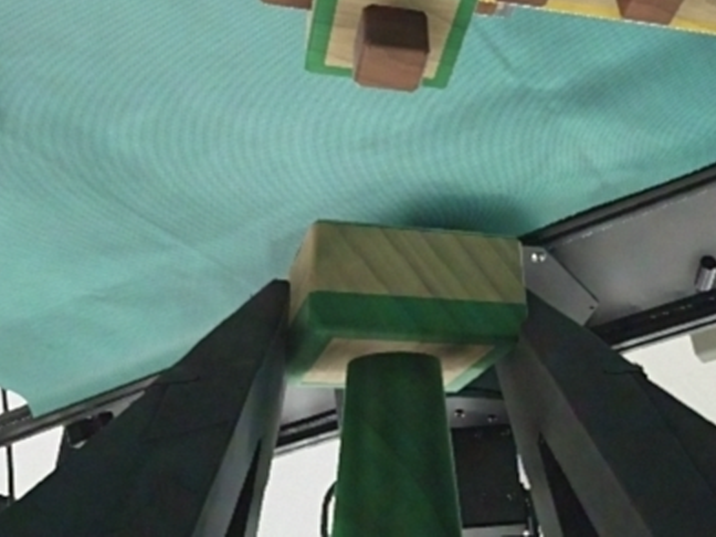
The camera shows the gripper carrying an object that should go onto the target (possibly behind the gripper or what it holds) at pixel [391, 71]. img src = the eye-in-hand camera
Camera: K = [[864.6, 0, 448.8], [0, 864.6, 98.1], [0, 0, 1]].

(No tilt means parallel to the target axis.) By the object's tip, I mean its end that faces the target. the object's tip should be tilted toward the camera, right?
no
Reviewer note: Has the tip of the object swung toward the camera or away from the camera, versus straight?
The tip has swung 11° toward the camera.
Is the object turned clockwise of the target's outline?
Yes.
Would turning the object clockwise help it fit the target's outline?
No.
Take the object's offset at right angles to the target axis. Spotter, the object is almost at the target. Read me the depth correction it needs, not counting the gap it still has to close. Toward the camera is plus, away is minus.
-2 mm
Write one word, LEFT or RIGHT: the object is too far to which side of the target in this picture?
LEFT
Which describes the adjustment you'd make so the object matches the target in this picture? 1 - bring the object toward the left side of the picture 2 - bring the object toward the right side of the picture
2
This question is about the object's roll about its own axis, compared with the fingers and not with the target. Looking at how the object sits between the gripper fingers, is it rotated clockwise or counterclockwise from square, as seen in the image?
Clockwise
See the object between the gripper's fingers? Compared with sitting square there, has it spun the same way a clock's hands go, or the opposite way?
It has spun the same way as a clock's hands, by 13°.
